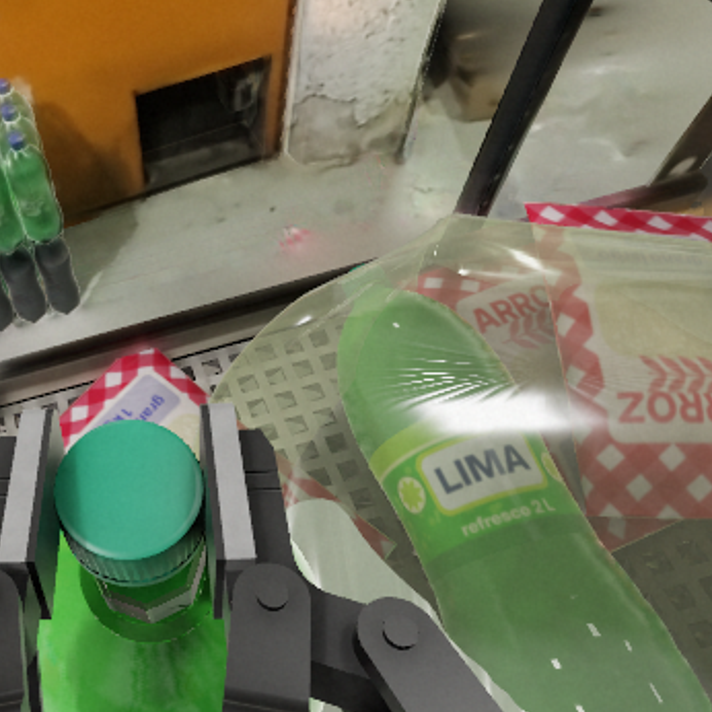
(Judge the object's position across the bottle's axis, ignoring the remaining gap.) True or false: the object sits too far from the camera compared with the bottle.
True
